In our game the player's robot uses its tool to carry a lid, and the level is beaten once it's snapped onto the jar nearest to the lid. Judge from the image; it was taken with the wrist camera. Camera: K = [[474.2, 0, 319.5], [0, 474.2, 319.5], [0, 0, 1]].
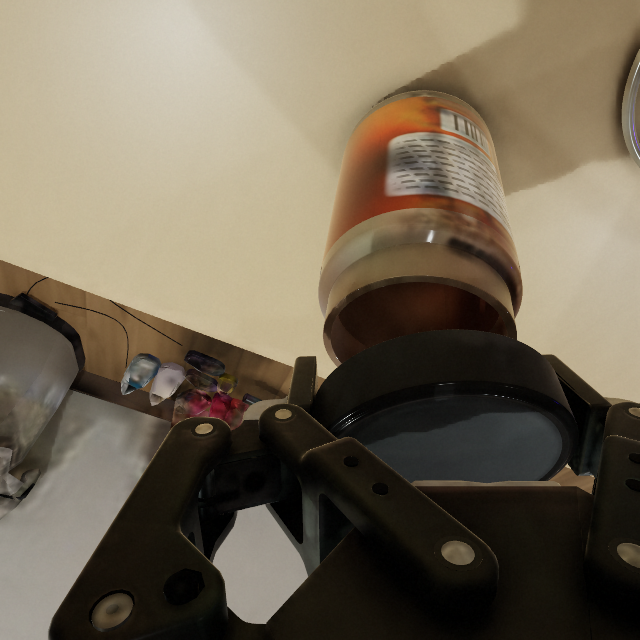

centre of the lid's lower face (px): [431, 411]
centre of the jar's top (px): [416, 345]
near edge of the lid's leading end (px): [431, 329]
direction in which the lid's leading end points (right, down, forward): [0.00, -0.71, 0.71]
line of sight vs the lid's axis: 56.9 deg
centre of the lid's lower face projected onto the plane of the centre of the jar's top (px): [430, 344]
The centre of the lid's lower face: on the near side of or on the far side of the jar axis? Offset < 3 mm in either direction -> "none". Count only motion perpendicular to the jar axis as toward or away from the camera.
none
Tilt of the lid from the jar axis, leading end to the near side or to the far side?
far side
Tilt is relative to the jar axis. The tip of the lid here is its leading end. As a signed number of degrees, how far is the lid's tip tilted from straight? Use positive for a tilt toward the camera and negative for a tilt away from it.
-2.2°
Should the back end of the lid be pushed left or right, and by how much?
Left, 8.0°
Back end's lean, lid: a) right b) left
a
